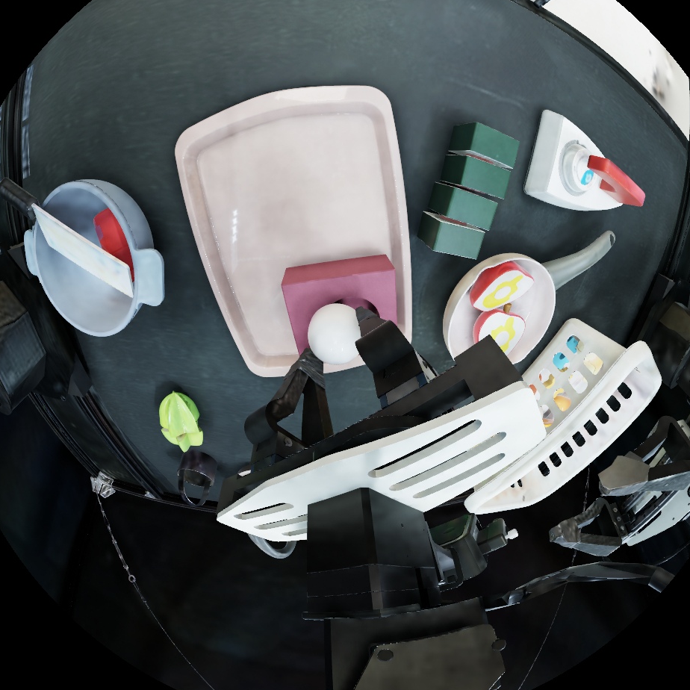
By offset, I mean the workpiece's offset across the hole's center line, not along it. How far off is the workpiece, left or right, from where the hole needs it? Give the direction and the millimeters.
10 mm left
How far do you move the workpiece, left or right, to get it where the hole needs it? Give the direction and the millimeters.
10 mm right
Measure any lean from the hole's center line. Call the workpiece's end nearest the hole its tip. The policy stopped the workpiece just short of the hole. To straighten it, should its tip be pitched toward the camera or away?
Its tip should be pitched toward the camera.
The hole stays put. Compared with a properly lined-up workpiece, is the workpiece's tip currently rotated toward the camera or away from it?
The tip is rotated 9° away from the camera.
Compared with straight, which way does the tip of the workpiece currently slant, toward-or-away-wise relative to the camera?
Away from the camera
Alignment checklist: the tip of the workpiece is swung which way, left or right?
right
